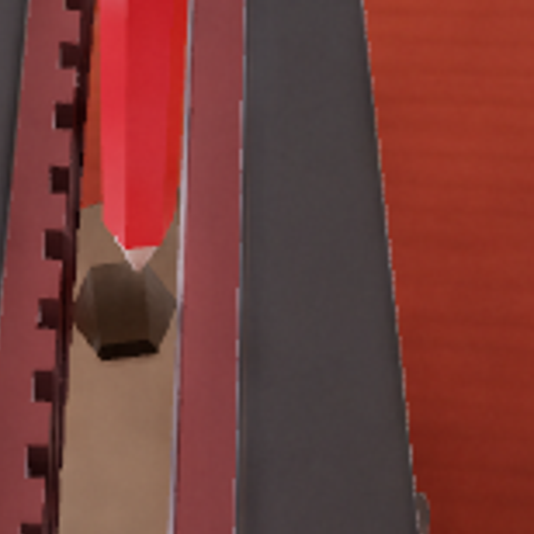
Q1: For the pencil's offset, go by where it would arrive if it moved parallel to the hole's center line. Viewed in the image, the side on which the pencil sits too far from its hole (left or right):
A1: Right

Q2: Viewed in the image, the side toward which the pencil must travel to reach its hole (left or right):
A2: Left

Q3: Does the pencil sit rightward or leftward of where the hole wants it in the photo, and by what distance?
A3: Rightward, 2.1 mm

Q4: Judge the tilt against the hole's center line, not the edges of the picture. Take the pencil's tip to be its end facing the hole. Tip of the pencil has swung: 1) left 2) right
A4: 1

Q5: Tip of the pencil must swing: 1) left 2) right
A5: 2

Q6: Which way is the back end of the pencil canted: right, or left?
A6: It's canted right.

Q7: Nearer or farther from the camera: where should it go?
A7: nearer

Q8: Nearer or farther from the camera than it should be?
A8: farther

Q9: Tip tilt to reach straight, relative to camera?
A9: 3° away from the camera.

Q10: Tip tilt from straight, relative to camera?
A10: 3° toward the camera.

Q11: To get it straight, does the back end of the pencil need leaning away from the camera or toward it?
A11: Toward the camera
